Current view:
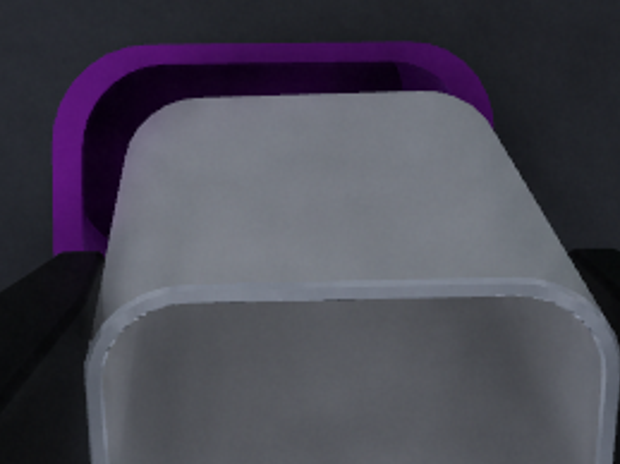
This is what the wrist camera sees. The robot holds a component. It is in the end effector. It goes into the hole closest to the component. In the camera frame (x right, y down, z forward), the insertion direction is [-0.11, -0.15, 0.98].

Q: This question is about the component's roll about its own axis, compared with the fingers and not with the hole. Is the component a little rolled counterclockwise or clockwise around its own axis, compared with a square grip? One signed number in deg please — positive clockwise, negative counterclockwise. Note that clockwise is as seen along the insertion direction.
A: -1
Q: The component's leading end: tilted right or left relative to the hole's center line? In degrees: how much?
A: 8° right
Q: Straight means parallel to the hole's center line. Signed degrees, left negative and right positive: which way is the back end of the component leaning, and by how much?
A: -8°
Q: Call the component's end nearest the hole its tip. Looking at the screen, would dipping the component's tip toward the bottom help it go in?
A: Yes
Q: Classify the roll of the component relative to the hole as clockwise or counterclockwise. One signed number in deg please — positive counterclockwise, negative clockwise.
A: 3
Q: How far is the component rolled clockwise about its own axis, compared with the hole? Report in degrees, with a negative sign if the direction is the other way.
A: -3
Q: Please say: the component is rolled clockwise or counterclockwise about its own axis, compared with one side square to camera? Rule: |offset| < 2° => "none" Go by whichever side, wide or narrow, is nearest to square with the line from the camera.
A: clockwise
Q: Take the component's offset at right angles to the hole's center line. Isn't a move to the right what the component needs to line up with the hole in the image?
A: No
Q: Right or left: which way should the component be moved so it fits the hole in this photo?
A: left
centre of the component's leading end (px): (310, 202)
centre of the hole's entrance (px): (276, 191)
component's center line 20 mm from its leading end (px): (326, 292)
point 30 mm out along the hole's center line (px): (339, 282)
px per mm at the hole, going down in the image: 8.1
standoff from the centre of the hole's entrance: 5 mm
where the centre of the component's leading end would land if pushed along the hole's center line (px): (301, 189)
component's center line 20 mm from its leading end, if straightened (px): (356, 262)
